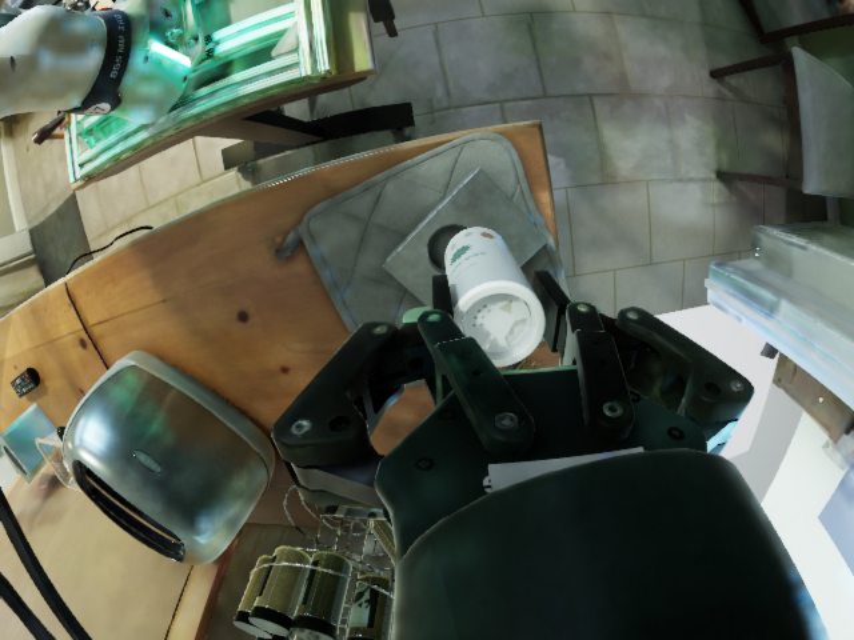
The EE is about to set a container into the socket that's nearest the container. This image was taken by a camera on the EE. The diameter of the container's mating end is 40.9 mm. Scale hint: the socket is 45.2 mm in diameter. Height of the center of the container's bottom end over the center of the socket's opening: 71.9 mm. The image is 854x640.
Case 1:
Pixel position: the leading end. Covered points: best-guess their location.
(476, 257)

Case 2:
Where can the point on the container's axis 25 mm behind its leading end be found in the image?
(481, 272)

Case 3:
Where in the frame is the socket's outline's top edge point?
(454, 224)

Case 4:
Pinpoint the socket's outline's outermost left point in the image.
(426, 250)

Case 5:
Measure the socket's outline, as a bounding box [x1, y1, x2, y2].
[426, 224, 480, 277]

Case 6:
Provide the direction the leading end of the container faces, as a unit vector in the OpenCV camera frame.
[0.02, -0.49, 0.87]

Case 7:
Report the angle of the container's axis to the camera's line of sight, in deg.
20.5

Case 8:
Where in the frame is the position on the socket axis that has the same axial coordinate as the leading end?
(457, 276)

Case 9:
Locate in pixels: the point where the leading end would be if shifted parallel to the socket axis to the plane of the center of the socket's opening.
(468, 236)

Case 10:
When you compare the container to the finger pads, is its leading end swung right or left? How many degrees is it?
1.4° right

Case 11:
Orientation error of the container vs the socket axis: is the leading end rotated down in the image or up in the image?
up

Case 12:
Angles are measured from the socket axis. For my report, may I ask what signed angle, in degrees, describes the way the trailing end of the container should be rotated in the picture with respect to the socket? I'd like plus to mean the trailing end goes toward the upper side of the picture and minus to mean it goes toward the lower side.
+5.2°

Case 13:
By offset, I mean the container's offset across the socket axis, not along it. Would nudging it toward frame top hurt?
Yes

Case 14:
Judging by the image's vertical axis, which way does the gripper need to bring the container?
Down

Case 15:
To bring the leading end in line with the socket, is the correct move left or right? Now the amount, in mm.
12.0 mm left

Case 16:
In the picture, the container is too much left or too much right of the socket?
Too much right
